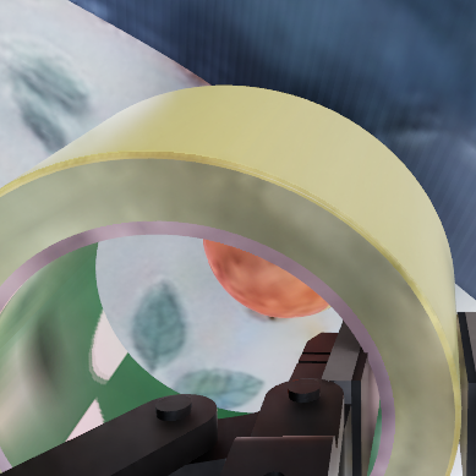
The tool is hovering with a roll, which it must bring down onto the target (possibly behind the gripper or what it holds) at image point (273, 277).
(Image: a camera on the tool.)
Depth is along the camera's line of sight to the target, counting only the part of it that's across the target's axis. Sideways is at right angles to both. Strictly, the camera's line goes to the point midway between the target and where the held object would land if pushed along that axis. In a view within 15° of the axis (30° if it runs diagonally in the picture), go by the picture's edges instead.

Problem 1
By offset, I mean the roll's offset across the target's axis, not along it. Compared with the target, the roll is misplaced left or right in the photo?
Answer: Left
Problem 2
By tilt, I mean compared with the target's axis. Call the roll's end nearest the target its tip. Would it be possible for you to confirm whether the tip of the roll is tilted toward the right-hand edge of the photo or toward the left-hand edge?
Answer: It is tilted toward the right-hand edge.
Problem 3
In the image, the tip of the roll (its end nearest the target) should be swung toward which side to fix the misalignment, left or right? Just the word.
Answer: left
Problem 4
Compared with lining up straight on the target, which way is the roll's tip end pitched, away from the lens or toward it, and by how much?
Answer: Away from the lens, 5°
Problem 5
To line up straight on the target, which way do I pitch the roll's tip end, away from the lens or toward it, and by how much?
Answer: Toward the lens, 5°
